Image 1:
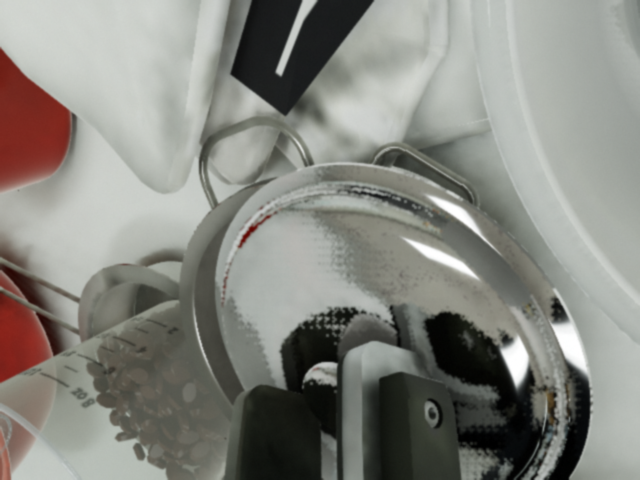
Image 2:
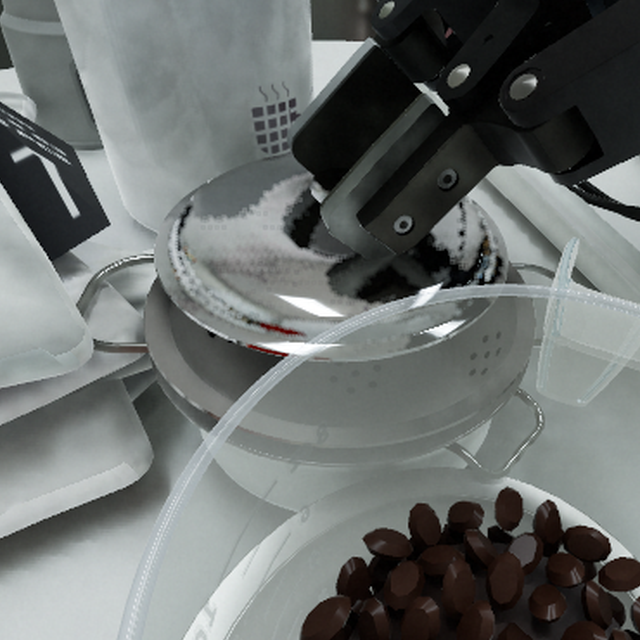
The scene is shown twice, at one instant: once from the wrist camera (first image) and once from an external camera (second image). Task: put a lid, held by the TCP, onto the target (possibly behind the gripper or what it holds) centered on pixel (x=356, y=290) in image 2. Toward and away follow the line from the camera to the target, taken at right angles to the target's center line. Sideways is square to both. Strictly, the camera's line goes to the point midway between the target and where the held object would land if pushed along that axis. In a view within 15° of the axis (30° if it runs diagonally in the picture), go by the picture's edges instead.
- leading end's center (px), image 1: [371, 358]
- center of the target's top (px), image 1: [319, 363]
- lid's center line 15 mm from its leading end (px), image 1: [340, 393]
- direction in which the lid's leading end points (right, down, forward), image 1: [0.53, -0.37, 0.76]
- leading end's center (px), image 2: [344, 239]
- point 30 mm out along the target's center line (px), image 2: [356, 189]
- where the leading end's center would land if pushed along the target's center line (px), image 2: [344, 248]
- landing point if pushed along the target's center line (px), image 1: [377, 350]

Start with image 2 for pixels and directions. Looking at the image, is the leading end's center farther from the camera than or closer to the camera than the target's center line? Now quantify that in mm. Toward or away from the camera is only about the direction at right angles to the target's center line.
farther, 19.6 mm

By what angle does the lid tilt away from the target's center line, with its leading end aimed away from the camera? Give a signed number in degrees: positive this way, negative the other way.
1

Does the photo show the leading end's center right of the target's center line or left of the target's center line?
left

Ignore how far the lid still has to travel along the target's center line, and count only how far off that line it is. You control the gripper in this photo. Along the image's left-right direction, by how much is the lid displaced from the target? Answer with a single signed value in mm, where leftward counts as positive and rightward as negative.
+3.1 mm

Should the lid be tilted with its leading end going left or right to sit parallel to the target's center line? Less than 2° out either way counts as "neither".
neither
